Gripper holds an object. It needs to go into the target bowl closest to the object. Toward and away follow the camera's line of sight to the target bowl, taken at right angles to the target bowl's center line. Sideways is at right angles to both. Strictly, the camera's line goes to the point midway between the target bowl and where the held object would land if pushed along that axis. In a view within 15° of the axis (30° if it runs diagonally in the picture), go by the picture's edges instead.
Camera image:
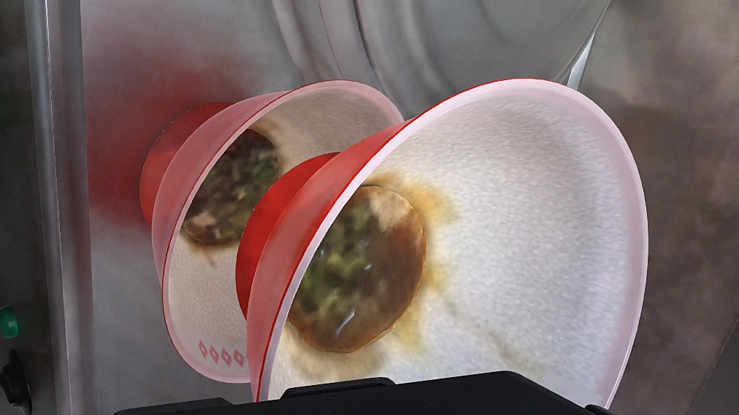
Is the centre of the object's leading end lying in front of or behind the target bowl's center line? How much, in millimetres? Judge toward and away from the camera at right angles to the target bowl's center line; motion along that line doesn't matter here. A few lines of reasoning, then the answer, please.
Leading end at (333, 256), target bowl at (310, 240)
Gap along the axis ≈ 29.7 mm
Pushed straight in, it lands at (293, 231)
Its miss has a component of 19.2 px toward the viewer
Scale that way ≈ 1.16 px/mm
Offset = 19.2 / 1.16 = 16.6 mm
Answer: In front, 16.6 mm

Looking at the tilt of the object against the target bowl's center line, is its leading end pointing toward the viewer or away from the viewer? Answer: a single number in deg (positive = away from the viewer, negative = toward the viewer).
16

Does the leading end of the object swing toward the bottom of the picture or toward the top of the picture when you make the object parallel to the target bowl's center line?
Up

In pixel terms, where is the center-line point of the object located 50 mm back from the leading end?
(400, 294)

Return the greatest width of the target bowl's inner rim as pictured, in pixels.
320 px

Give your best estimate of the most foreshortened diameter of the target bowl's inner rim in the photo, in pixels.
200 px

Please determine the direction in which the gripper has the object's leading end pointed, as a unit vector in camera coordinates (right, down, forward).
[-0.50, -0.19, 0.84]

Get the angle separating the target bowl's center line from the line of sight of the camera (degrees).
52 deg
